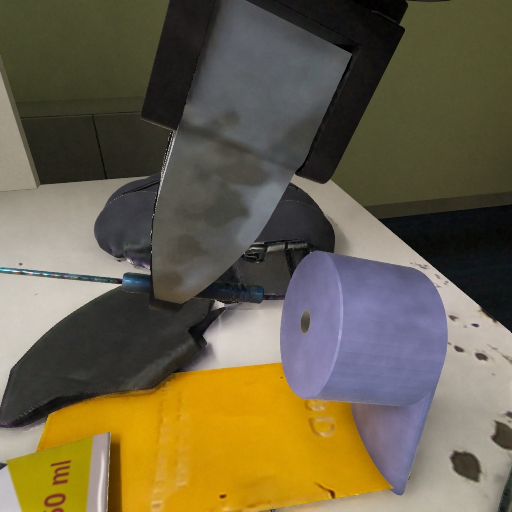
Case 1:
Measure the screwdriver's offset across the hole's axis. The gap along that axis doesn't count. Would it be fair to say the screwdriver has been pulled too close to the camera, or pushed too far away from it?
pushed
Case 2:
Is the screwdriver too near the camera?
No
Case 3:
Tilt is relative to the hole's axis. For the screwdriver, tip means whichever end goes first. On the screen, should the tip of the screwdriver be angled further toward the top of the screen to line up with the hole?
No
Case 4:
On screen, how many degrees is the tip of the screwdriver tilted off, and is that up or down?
3°, up
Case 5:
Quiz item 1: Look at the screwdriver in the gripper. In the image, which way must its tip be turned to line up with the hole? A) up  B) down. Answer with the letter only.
B
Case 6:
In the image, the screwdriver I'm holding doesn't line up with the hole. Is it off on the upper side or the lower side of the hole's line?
upper
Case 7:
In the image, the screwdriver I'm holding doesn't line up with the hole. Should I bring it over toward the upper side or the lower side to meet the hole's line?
lower
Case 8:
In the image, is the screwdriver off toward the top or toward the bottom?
Top
